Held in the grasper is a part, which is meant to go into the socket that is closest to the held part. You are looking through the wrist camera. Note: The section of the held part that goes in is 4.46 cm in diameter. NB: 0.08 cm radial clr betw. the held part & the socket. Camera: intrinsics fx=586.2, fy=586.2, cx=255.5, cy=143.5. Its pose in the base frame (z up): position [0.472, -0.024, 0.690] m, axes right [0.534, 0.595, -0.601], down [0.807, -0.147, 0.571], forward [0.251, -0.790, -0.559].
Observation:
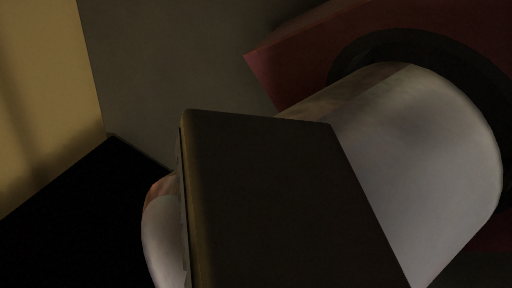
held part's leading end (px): (408, 152)
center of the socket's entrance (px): (421, 130)
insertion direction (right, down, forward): [0.60, -0.57, 0.56]
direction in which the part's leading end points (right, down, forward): [0.69, -0.41, 0.60]
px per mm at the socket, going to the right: 4.4
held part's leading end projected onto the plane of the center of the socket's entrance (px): (422, 134)
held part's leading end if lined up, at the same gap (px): (407, 148)
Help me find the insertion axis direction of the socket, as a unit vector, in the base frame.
[0.00, 0.00, -1.00]
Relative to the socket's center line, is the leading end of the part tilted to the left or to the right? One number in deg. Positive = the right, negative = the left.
9.2
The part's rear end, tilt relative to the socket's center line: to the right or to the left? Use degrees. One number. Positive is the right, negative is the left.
-9.2
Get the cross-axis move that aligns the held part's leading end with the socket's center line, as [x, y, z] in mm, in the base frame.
[-1.1, 0.2, 0.0]
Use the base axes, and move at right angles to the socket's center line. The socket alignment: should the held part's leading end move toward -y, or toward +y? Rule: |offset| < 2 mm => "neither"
neither
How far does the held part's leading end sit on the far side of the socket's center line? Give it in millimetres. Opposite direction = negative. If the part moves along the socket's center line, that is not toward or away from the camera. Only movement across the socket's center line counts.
0.8
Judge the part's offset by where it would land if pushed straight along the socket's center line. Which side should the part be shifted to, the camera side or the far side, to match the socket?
The camera side, 0.8 mm.
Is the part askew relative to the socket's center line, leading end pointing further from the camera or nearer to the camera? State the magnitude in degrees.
further, 6.0°
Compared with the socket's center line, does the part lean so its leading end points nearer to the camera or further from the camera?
further
